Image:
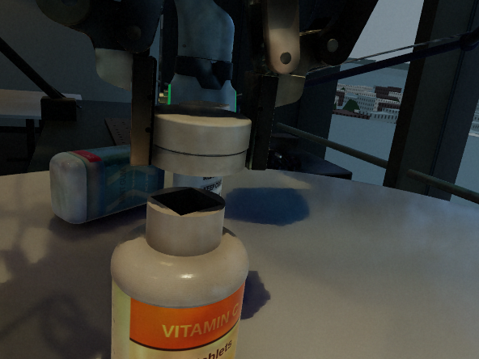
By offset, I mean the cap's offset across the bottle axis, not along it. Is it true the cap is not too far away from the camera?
No

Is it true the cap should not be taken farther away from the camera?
Yes

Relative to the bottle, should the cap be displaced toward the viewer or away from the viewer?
Toward the viewer

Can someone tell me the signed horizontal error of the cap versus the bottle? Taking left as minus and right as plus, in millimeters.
+2.9 mm

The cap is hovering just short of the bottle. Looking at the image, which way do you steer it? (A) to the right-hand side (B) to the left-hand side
B

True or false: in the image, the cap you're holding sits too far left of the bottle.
False
